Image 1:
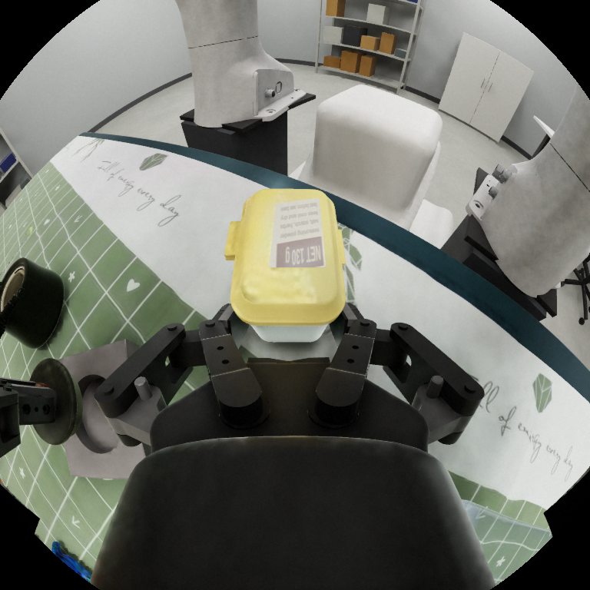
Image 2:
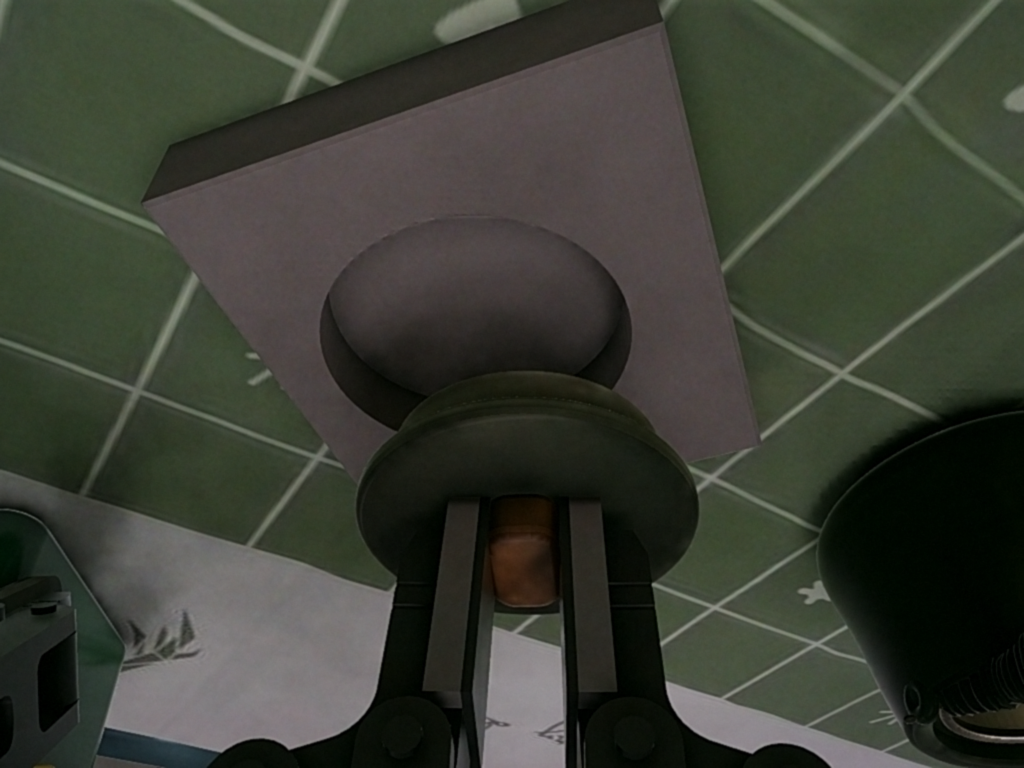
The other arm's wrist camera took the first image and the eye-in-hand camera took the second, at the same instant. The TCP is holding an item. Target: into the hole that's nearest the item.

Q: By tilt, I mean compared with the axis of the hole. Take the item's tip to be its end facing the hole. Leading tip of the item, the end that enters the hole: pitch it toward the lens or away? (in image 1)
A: Toward the lens
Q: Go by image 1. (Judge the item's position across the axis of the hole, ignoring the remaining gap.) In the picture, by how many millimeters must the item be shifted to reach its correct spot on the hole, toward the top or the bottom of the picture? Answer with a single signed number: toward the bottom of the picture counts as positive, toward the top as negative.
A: +6 mm
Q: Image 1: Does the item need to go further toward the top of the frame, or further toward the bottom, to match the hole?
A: Further toward the bottom
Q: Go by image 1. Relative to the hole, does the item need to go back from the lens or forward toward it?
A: Forward toward the lens, 8 mm.
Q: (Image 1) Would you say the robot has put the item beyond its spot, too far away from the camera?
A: Yes
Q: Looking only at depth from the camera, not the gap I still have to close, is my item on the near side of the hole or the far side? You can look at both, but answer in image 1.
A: It's on the far side.
